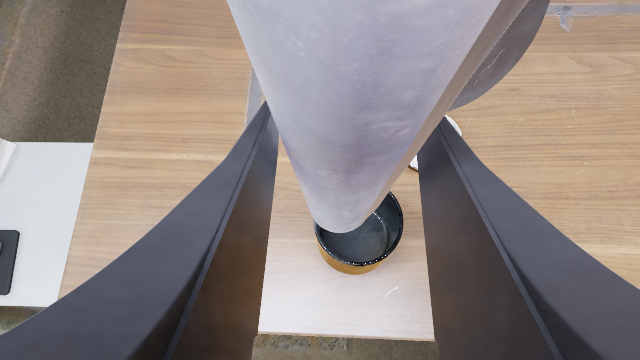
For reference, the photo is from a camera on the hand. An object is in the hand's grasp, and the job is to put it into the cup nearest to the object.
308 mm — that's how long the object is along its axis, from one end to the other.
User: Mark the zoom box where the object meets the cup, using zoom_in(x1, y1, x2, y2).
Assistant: zoom_in(230, 50, 540, 360)
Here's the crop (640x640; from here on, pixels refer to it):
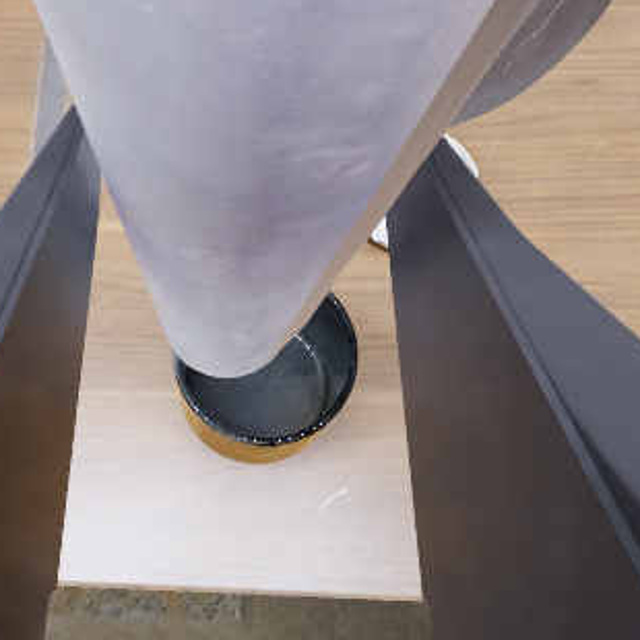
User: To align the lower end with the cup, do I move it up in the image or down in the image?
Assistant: up
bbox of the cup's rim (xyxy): [178, 268, 351, 437]
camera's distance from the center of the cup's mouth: 42.1 cm
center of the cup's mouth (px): x=265, y=350
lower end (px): x=226, y=313
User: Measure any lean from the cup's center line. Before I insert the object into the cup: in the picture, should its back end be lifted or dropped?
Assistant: Lifted
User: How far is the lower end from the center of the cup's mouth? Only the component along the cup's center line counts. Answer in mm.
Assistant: Can't tell exactly from nearly end-on: roughly 81 to 124 mm. A side view would help.
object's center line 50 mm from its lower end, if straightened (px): x=228, y=270
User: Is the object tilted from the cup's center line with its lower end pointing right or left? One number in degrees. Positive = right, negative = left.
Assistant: 0
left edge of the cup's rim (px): x=178, y=351
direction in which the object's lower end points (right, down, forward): [0.03, 0.21, 0.98]
